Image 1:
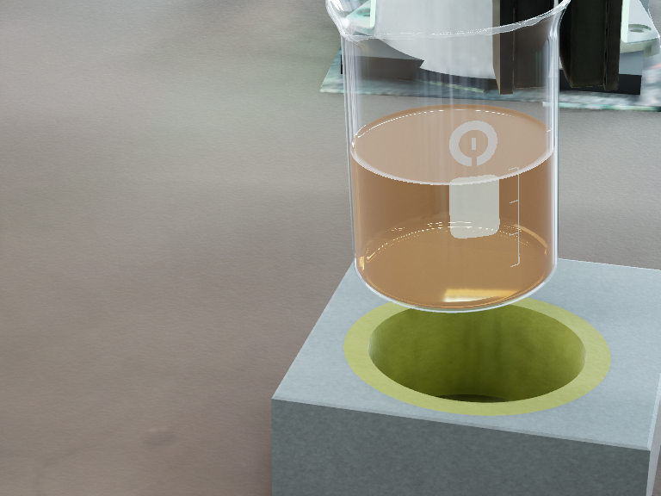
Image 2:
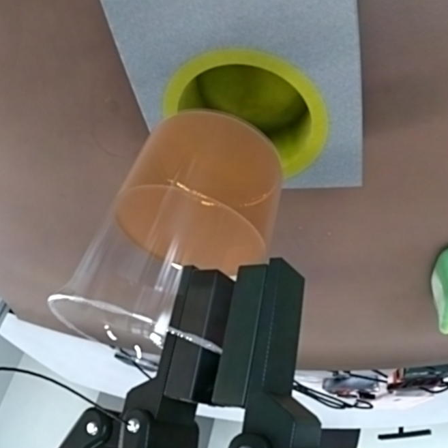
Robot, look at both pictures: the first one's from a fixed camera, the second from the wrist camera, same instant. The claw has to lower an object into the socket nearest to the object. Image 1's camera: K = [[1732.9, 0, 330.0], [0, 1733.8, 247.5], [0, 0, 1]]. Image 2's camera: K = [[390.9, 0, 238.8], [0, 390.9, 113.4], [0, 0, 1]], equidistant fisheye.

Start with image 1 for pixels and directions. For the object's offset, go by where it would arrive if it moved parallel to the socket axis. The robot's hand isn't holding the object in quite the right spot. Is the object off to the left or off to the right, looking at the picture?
It's off to the left.

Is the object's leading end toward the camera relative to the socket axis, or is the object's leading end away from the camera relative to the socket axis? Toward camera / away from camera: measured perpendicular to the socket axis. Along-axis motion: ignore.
away

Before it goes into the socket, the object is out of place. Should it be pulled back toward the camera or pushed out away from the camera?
Pulled back

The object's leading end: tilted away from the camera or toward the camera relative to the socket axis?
away

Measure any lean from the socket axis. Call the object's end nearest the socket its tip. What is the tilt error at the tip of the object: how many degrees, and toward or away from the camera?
2.3° away from the camera

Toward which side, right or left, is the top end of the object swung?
left

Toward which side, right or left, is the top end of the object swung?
left

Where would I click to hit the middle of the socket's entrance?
(476, 348)

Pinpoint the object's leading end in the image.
(455, 269)

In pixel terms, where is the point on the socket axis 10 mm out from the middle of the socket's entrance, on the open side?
(478, 322)

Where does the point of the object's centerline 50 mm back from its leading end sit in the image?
(452, 133)

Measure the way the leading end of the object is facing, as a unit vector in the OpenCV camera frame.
[0.06, 0.89, 0.45]

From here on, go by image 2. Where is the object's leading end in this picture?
(215, 159)

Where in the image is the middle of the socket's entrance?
(243, 124)

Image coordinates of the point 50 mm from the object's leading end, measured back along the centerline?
(184, 243)

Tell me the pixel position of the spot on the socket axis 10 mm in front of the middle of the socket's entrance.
(239, 136)

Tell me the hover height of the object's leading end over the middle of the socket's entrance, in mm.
28.9 mm

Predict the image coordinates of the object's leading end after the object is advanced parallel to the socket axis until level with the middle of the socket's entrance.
(227, 123)

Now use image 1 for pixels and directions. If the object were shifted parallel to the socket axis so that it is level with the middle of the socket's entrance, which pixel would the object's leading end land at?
(452, 344)

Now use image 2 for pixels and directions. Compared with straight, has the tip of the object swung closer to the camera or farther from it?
closer

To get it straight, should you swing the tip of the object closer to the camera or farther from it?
farther
